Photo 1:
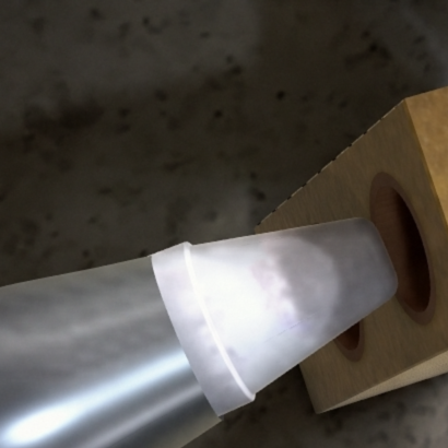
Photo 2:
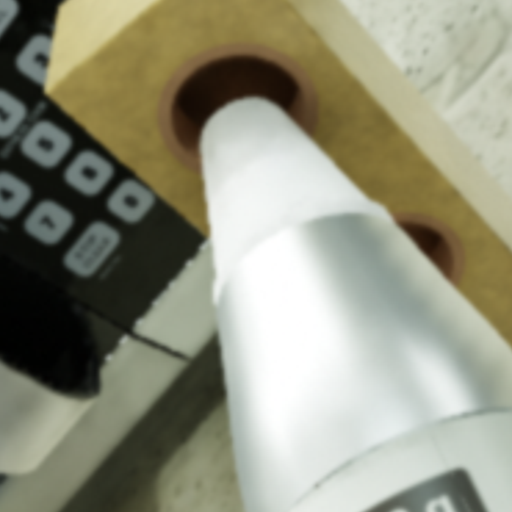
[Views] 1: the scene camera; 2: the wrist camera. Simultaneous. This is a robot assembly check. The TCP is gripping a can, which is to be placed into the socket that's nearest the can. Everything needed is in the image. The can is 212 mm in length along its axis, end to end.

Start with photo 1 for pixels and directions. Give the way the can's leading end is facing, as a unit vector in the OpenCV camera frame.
[0.92, -0.38, -0.04]

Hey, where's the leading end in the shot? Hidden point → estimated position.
(387, 252)

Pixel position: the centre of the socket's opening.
(402, 248)

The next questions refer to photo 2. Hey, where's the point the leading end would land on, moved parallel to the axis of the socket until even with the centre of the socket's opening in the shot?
(239, 116)

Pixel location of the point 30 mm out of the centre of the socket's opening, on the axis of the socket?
(245, 197)

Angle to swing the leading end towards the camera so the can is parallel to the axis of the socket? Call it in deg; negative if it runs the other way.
-14

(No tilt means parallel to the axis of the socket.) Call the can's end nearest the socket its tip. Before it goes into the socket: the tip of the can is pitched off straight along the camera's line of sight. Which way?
Toward the lens

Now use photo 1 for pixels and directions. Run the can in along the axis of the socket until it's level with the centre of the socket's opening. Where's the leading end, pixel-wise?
(401, 248)

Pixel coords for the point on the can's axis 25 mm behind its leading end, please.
(276, 298)

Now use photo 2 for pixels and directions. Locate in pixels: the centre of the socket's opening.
(238, 114)

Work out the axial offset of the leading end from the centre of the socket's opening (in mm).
3.2

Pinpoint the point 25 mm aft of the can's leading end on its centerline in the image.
(280, 212)

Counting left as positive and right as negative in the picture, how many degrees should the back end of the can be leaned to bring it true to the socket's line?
15°

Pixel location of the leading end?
(239, 124)

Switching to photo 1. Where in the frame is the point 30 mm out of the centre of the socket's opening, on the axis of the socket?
(269, 289)

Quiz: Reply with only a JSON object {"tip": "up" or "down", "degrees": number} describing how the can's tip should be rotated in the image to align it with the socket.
{"tip": "down", "degrees": 5}

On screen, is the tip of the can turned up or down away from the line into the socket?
up

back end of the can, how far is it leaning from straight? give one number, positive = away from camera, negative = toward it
+19°
